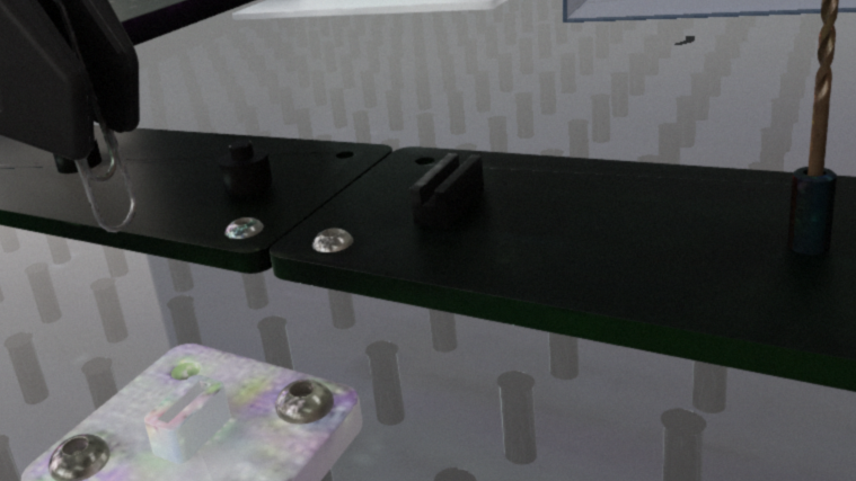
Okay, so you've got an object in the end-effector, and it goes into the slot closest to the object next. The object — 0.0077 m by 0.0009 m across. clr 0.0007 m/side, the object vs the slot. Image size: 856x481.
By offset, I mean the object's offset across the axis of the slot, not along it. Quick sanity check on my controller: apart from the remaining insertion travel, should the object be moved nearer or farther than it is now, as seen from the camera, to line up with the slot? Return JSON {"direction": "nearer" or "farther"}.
{"direction": "nearer"}
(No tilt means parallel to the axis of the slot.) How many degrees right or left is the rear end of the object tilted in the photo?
5° left.
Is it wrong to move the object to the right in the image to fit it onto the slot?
No
